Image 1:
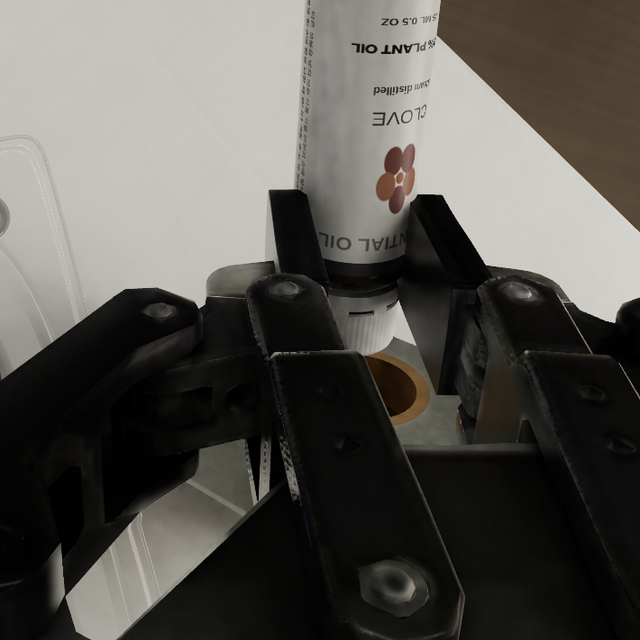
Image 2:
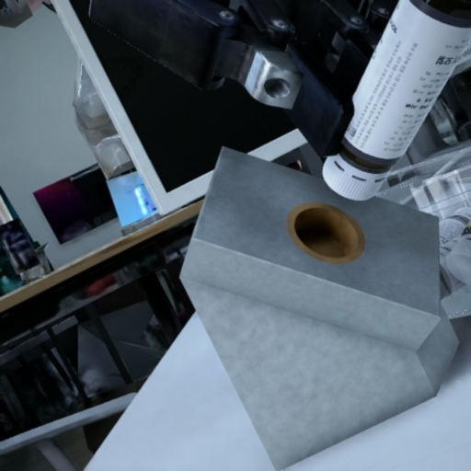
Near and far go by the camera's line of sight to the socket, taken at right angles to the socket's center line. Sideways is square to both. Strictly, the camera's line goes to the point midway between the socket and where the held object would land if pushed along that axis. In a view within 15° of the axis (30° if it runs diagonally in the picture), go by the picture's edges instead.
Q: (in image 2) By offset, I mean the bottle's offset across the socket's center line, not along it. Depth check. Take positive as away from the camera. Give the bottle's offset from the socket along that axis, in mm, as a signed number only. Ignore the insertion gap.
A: +10
